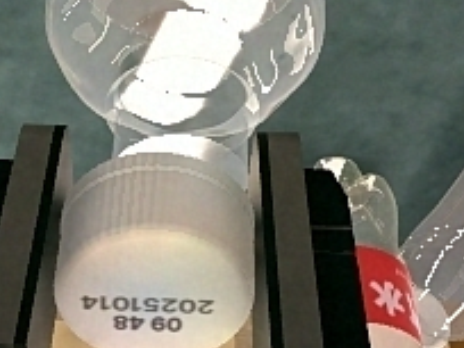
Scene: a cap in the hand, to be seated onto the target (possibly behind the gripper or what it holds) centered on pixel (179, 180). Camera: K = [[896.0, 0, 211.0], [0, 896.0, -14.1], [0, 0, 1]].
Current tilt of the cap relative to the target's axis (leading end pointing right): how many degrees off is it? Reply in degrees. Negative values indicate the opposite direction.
0
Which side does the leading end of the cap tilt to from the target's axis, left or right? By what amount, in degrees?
0°
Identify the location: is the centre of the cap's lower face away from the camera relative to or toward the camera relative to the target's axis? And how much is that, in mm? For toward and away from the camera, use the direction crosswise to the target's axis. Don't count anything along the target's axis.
Toward, 11 mm
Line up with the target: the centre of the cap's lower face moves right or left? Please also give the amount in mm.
Right, 3 mm
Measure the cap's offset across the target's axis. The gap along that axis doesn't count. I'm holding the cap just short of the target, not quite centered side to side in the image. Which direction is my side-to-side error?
Leftward.
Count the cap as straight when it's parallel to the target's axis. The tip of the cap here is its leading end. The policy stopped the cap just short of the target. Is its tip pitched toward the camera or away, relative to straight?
Its tip is pitched away from the camera.
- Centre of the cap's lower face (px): [158, 224]
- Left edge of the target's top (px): [109, 177]
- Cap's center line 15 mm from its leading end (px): [153, 302]
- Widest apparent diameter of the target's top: 138 px
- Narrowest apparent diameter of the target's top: 87 px
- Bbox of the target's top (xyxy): [109, 134, 248, 221]
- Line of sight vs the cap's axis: 46°
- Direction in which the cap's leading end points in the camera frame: [-0.01, -0.51, 0.86]
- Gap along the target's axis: 17 mm
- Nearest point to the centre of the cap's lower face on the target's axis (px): [175, 263]
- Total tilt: 9°
